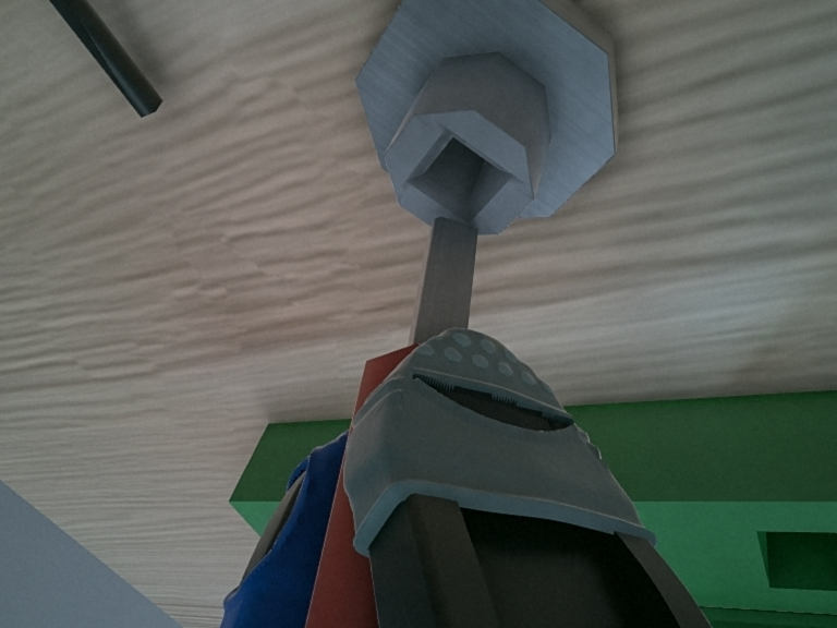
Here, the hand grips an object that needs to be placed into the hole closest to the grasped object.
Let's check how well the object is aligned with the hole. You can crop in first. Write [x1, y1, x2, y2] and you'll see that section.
[330, 60, 670, 400]
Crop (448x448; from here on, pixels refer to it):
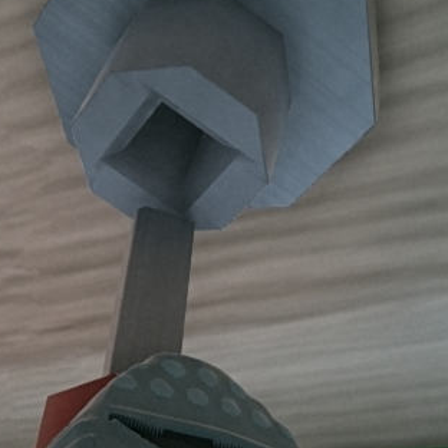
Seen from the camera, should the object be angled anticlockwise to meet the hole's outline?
No
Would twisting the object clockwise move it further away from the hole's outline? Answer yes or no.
No
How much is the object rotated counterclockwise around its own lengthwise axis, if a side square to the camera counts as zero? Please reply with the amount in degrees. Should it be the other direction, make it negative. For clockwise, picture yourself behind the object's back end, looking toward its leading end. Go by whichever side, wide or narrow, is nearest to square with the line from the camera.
-8
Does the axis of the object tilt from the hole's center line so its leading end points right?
no
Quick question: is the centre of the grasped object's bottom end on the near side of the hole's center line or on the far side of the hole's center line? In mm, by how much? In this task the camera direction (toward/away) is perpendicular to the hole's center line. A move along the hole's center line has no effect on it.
far side, 8.6 mm
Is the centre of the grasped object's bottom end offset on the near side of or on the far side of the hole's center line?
far side
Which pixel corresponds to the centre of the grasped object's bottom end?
x=160, y=227
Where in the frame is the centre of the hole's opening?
x=168, y=155
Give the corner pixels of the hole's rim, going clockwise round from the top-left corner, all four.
x=154, y=95, x=235, y=152, x=181, y=211, x=104, y=158
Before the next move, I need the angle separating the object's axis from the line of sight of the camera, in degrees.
40 degrees
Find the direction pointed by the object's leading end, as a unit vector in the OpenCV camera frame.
[0.12, -0.71, 0.69]
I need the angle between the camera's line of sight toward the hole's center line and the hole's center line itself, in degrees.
36 degrees
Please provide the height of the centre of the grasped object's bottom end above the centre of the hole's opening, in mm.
3.3 mm
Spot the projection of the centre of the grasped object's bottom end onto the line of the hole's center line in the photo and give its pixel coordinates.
x=162, y=170
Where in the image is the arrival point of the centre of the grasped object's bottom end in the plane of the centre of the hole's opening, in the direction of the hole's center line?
x=166, y=212
